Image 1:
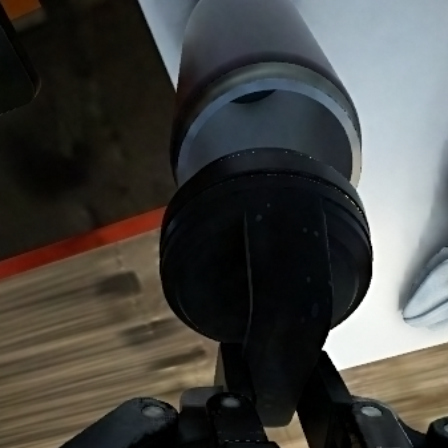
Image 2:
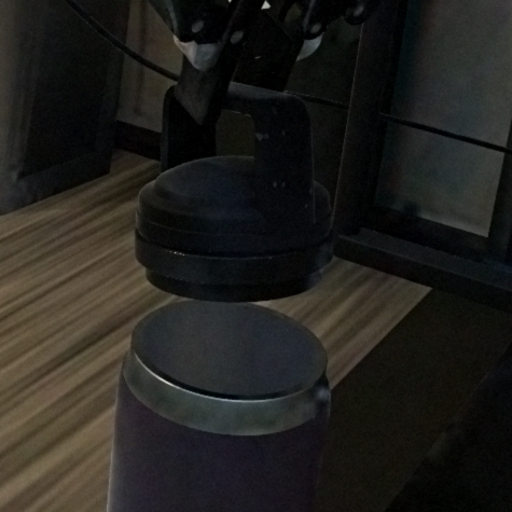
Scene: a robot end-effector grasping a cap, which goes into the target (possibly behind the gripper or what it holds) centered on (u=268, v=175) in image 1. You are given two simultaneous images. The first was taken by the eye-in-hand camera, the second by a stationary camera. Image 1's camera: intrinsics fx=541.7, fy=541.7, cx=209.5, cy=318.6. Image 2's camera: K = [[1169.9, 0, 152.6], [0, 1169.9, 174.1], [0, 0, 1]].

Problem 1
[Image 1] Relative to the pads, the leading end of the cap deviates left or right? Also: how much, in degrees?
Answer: 0°
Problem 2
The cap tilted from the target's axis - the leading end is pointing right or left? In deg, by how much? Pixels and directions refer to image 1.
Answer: 3° right
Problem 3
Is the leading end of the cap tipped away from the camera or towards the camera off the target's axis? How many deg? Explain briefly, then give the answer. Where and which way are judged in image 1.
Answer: If it were straight, the cap would be seen about 31° from end-on
It's seen about 41° from end-on
Its back end leans 41 - 31 = 10° away from the camera, so its leading end points towards the camera
=> 10° towards
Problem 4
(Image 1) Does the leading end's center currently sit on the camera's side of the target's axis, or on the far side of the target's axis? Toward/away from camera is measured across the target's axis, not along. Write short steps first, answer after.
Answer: Image 1: leading end at (261, 225), target at (268, 175)
Image 2: leading end at (233, 272), target at (229, 345)
Let g be the gap along the axis, d the offset away from image 1's camera, and s the offset to the right in image 1
s ≈ -6.3 mm
In image 1 it looks 17.8 mm out along the axis: 0.44 g + 0.9 d + 0.03 s = 17.8
In image 2 it looks 28.6 mm out along the axis: 0.86 g + 0.27 d - 0.42 s = 28.6
Solving: g = 28.2 mm, d = 6.2 mm
=> far side
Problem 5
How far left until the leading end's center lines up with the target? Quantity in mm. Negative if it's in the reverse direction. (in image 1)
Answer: -6.3
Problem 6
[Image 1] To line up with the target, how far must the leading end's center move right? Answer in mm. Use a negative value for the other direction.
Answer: 6.3
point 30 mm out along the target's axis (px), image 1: (275, 210)
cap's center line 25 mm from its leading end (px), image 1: (264, 270)
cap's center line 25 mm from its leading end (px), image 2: (233, 211)
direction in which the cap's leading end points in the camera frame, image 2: [0.01, 0.97, 0.24]
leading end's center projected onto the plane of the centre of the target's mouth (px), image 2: (225, 334)
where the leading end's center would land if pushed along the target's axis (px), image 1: (256, 191)
